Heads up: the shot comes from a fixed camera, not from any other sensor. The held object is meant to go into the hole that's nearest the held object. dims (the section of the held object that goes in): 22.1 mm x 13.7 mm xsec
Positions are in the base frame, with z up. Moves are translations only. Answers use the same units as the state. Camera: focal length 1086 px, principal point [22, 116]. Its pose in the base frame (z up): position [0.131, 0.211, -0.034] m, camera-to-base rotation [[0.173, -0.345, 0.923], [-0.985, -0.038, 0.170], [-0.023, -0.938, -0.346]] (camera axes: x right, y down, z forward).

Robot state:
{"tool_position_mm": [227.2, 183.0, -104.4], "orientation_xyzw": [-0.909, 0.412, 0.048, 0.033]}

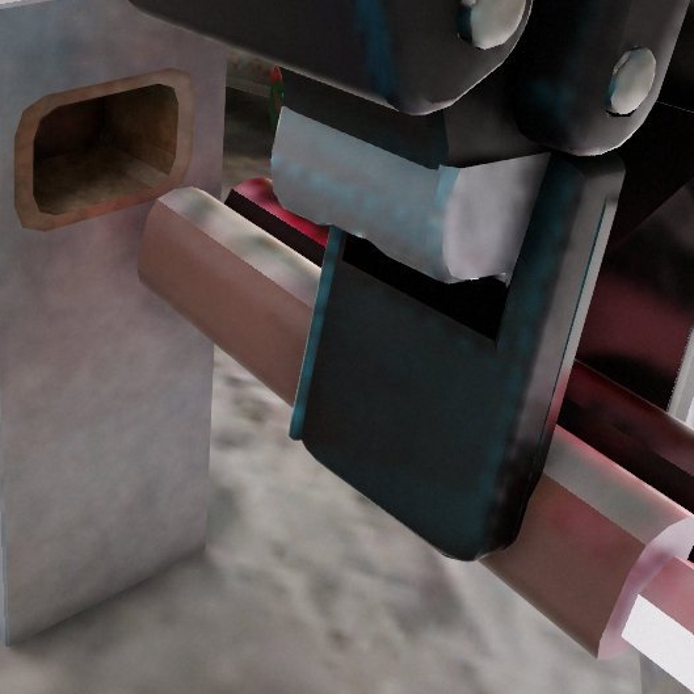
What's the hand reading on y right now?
183.0
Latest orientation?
[-0.909, 0.412, 0.048, 0.033]
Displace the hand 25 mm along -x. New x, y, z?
[202.2, 183.0, -104.4]
